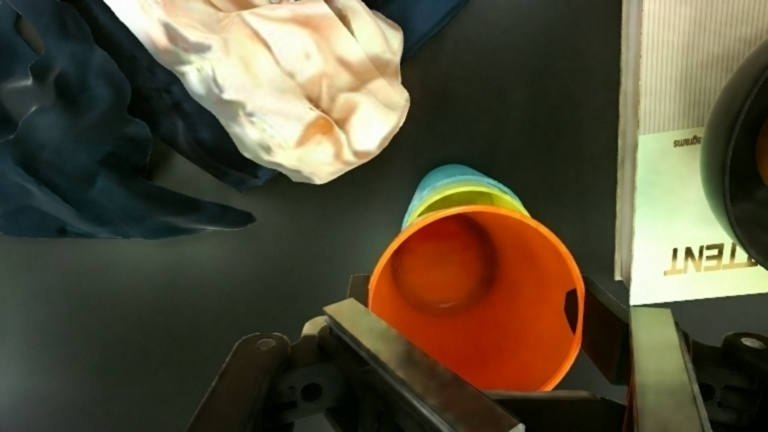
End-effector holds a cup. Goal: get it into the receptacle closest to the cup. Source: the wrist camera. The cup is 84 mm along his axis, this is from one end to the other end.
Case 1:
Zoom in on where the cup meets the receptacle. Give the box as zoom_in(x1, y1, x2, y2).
zoom_in(300, 100, 630, 430)
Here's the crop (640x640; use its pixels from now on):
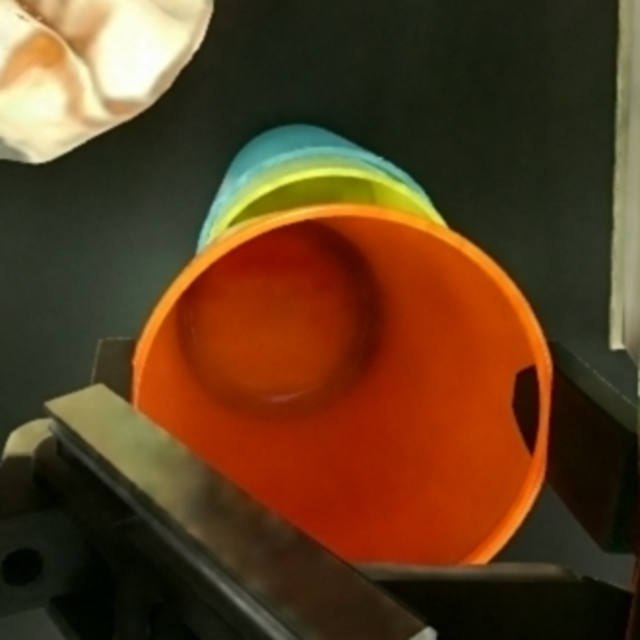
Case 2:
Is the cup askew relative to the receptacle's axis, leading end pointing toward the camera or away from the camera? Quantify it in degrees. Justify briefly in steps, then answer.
If it were straight, the cup would be seen about 26° from end-on
It's seen about 15° from end-on
Its rear end leans 26 - 15 = 11° toward the camera, so its leading end points away from the camera
So: away, 11 degrees
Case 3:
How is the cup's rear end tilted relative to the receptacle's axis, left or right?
right
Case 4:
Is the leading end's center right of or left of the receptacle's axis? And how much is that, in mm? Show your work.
Leading end at [277, 314], receptacle at [328, 297]
Gap along the axis ≈ 10.6 mm
Pushed straight in, it lands at [274, 298]
Its miss has a component of 52.3 px left
Scale that way ≈ 3.48 px/mm
Offset = 52.3 / 3.48 = 15.0 mm
So: left, 15.0 mm
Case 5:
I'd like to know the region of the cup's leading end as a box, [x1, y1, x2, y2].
[184, 222, 370, 404]
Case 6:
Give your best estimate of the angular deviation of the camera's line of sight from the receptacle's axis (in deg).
25 degrees
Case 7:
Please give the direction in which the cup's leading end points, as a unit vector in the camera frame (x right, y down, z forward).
[0.00, -0.12, 0.99]
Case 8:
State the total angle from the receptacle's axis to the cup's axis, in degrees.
13 degrees
